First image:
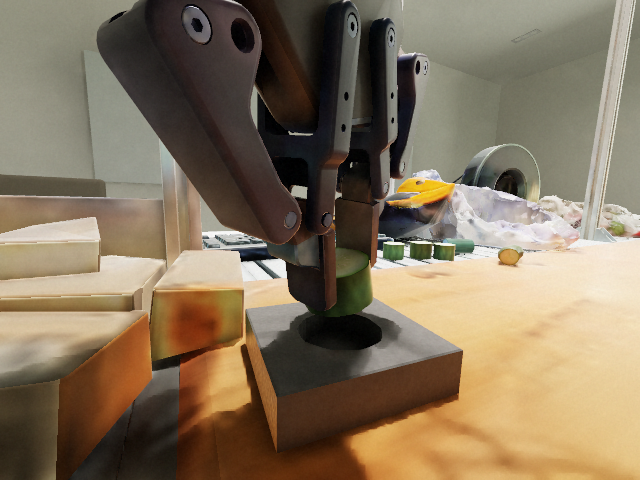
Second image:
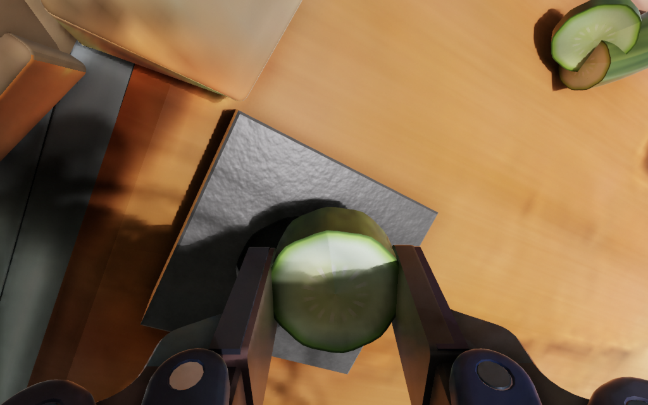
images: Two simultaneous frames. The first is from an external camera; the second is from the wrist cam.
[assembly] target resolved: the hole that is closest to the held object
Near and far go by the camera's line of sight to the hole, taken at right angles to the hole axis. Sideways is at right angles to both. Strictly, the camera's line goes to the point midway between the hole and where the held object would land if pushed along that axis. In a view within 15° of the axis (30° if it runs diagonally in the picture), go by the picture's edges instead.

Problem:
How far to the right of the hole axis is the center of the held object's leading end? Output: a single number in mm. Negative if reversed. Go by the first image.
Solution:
-1.1

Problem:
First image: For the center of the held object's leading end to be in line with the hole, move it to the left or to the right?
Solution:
right

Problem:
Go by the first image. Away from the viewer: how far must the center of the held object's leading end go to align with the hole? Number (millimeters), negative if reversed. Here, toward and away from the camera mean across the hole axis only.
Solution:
-12.5

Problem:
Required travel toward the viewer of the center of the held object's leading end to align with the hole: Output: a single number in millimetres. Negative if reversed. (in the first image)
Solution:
12.5

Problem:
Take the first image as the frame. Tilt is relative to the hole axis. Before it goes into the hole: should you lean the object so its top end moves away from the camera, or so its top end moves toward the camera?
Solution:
away

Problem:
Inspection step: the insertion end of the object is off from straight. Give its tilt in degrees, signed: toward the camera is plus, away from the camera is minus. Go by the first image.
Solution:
-13.5°

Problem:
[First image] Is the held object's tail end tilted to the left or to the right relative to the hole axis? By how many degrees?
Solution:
9.3 deg left

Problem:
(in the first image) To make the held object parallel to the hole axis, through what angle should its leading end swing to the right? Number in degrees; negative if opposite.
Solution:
-9.3
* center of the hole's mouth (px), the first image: x=339, y=328
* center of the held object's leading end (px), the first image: x=338, y=295
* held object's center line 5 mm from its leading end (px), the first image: x=337, y=287
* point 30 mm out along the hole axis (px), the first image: x=342, y=267
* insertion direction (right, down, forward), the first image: [-0.02, 0.99, 0.14]
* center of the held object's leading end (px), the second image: x=333, y=260
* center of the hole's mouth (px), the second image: x=296, y=270
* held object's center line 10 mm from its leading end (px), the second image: x=334, y=275
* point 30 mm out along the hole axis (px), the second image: x=319, y=322
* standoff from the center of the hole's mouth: 11.8 mm
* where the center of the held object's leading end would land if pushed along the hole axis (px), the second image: x=323, y=245
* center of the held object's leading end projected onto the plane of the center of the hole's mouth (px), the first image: x=338, y=317
